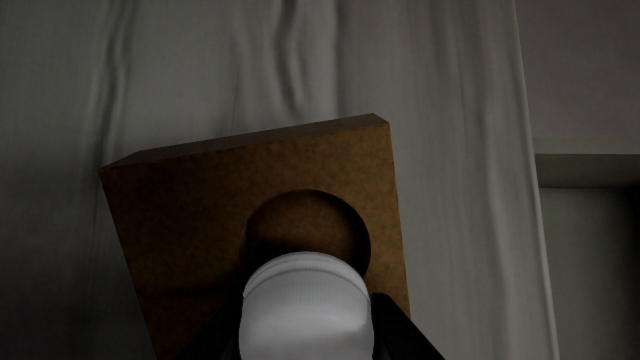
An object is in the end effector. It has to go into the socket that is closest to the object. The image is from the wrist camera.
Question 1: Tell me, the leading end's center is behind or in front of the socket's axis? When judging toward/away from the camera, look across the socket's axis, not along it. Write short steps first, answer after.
Leading end at (305, 303), socket at (305, 252)
Gap along the axis ≈ 8.8 mm
Pushed straight in, it lands at (305, 285)
Its miss has a component of 33.1 px away from the viewer
Scale that way ≈ 3.29 px/mm
Offset = 33.1 / 3.29 = 10.1 mm
Answer: behind

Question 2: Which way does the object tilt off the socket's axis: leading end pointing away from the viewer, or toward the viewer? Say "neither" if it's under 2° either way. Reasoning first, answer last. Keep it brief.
Leading end at (305, 303)
10 mm back along its center line: (305, 333)
If it were straight, that would be at (305, 327)
The difference has a component of 6.0 px away from the viewer
At about 3.71 px/mm, that's 6.0 / 3.71 = 1.6 mm
Its tail end leans asin(1.6 / 10) = 9° that way, so its leading end points toward the viewer
Answer: toward

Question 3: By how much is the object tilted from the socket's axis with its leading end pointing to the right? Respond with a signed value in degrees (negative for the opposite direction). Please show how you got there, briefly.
Leading end at (305, 303)
10 mm back along its center line: (305, 333)
If it were straight, that would be at (305, 327)
The difference has a component of 0.3 px to the right
At about 4.28 px/mm, that's 0.3 / 4.28 = 0.1 mm
Its tail end leans asin(0.1 / 10) = 1° that way, so its leading end points to the left
Answer: -1
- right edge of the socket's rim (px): (370, 253)
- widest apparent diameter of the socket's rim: 132 px
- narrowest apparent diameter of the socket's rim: 120 px
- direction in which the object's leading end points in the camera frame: [-0.03, -0.41, 0.91]
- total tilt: 9°
